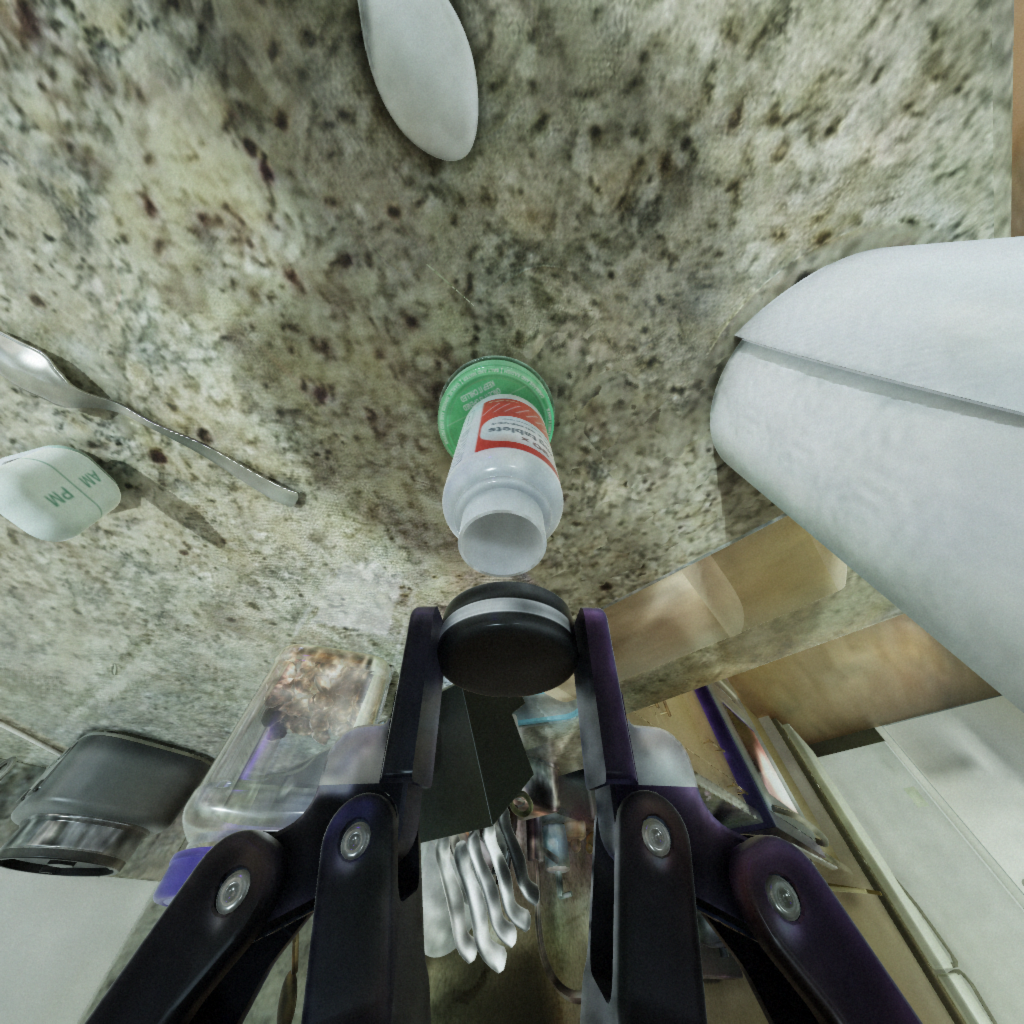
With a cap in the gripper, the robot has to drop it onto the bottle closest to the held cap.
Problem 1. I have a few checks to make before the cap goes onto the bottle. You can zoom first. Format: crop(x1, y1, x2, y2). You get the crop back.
crop(360, 440, 620, 700)
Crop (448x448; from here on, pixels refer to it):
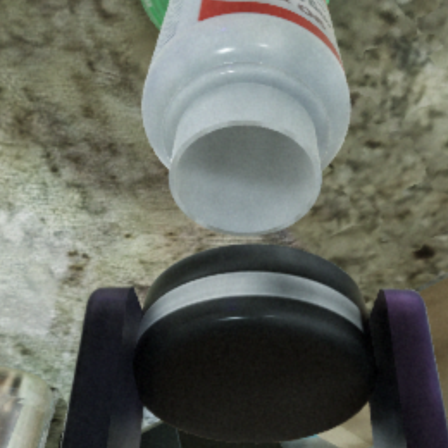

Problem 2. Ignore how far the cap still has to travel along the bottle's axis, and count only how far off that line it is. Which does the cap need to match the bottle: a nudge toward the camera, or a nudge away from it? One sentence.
It needs a nudge toward the camera.

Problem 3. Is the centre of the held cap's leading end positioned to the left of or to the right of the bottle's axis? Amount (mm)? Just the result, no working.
1.9 mm right

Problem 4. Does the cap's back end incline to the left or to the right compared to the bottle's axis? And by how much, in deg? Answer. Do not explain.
1.0 degrees left

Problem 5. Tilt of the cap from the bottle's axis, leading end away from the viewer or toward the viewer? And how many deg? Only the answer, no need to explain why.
2.5 degrees toward

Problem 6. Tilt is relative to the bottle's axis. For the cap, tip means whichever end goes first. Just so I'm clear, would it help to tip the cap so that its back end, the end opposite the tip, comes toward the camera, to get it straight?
Yes
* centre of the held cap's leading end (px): (254, 314)
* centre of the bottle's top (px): (245, 182)
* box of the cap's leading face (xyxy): [143, 241, 365, 371]
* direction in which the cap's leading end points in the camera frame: [0.00, -0.61, 0.79]
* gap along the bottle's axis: 24.7 mm
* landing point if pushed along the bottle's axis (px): (254, 217)
